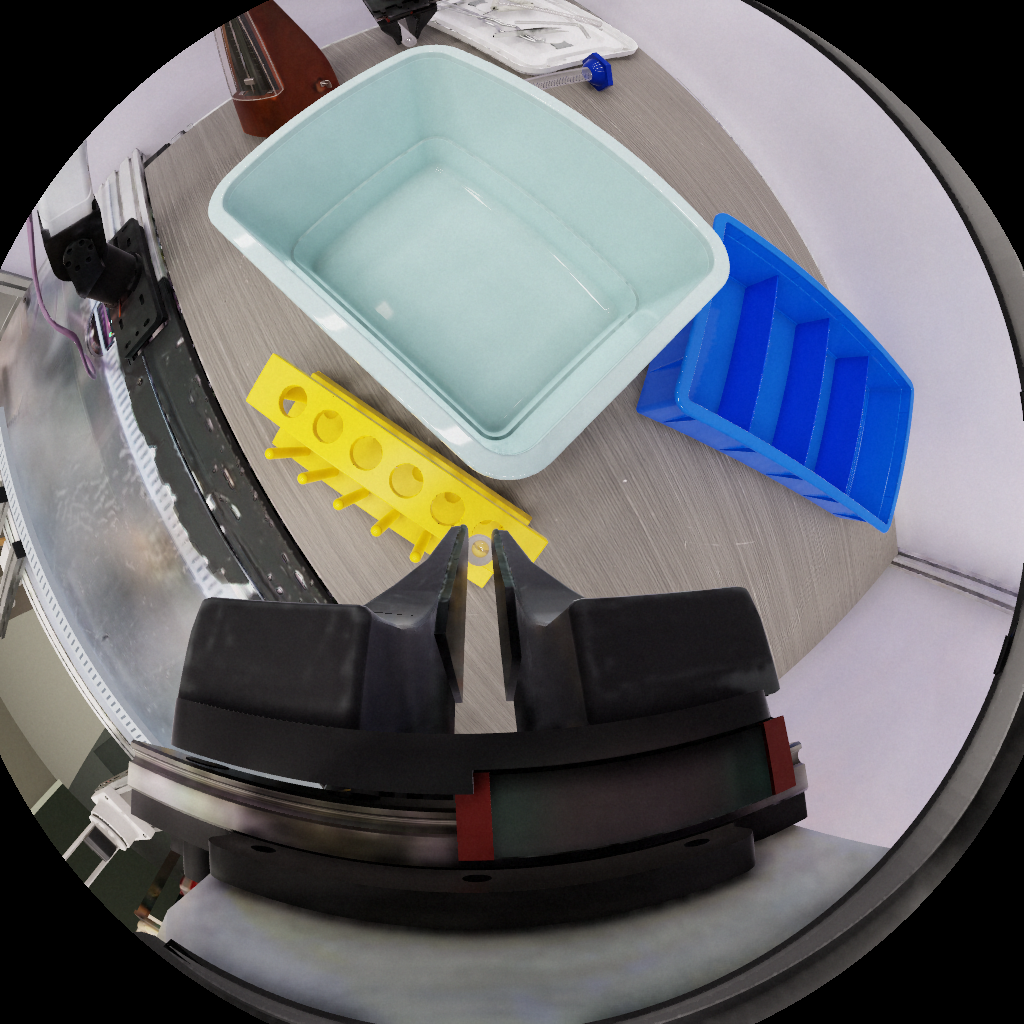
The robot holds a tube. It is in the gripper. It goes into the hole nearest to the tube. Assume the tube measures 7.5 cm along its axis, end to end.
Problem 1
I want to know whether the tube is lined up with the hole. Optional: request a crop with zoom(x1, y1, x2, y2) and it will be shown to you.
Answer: zoom(420, 480, 540, 600)
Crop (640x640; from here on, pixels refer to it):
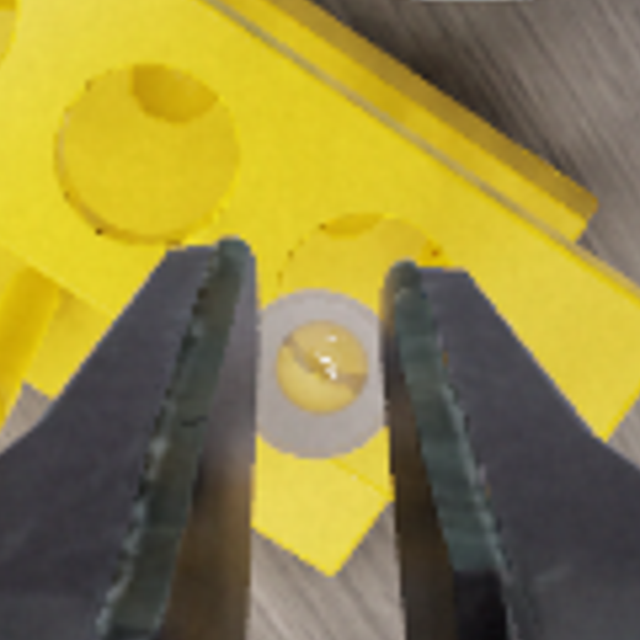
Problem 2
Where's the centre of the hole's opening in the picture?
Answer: (367, 303)
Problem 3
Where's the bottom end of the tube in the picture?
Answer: (322, 366)
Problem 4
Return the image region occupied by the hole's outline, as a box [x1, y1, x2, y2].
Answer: [277, 215, 457, 389]
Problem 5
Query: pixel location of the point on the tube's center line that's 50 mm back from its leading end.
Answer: (318, 371)
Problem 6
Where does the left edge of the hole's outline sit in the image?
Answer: (277, 305)
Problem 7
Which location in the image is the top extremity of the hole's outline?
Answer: (366, 214)
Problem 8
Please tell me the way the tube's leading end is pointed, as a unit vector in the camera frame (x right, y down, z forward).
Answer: [-0.07, 0.09, 0.99]
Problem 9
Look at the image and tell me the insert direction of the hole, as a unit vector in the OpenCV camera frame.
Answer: [-0.10, -0.17, 0.98]
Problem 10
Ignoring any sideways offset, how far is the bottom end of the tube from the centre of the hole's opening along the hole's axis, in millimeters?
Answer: Unclear from nearly end-on: roughly 18 to 44 mm. A side view would help.
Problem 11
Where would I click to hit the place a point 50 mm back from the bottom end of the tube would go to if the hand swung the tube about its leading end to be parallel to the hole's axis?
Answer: (336, 523)
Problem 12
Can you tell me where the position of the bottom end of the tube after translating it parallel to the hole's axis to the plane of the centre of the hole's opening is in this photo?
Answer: (316, 301)
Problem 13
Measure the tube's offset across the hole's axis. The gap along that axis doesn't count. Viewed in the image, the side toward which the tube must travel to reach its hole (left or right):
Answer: Right
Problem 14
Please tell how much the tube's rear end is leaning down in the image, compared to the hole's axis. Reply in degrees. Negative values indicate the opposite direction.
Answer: -15
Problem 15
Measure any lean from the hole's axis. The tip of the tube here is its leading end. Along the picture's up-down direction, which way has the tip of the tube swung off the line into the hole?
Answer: Downward
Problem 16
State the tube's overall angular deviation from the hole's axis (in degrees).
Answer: 15 degrees
